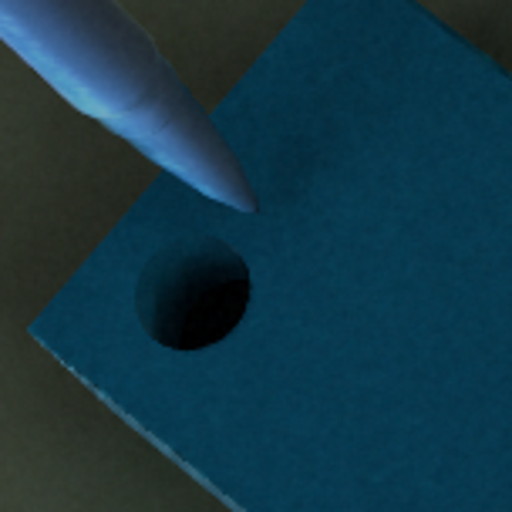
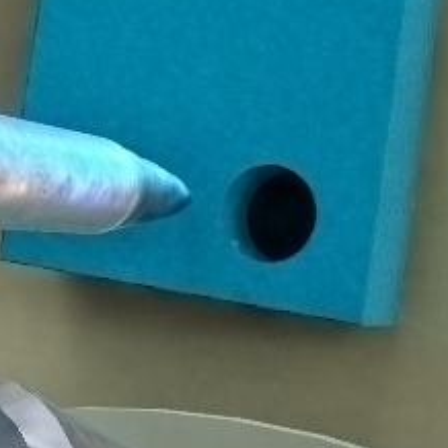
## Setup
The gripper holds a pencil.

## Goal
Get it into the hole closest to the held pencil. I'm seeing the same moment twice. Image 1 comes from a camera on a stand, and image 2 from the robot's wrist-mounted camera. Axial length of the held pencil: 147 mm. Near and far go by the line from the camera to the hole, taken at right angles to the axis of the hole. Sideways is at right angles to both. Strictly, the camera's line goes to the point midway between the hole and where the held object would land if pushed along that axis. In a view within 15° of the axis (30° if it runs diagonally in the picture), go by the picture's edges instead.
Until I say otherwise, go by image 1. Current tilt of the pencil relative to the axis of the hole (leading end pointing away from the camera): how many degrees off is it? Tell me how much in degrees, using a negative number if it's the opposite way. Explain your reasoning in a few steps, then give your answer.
Leading end at (255, 209)
30 mm back along its center line: (118, 74)
If it were straight, that would be at (125, 74)
The difference has a component of 4.8 px away from the camera
At about 10.56 px/mm, that's 4.8 / 10.56 = 0.5 mm
Its rear end leans asin(0.5 / 30) = 1° that way, so its leading end points toward the camera
So: -1
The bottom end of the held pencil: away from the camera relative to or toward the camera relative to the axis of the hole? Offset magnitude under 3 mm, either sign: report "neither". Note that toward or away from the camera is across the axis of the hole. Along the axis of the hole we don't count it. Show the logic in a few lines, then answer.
Image 1: leading end at (255, 209), hole at (192, 292)
Image 2: leading end at (189, 198), hole at (268, 213)
Let g be the gap along the axis, d the offset away from image 1's camera, and s the offset to the right in image 1
s ≈ 8.6 mm
In image 1 it looks 1.2 mm out along the axis: 0.5 g + 0.86 d - 0.01 s = 1.2
In image 2 it looks 0.5 mm across the axis (down is positive): 1.0 d - 0.02 s = 0.5
Solving: g = 1.4 mm, d = 0.7 mm
So: neither
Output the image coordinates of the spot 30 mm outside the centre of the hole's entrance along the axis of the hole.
(60, 160)
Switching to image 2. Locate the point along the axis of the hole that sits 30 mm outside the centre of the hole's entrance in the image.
(187, 193)
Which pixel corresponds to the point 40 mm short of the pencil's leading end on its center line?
(59, 176)
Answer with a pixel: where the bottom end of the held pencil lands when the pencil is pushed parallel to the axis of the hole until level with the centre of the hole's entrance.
(192, 199)
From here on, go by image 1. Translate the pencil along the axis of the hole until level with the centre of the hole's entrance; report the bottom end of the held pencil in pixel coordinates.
(260, 215)
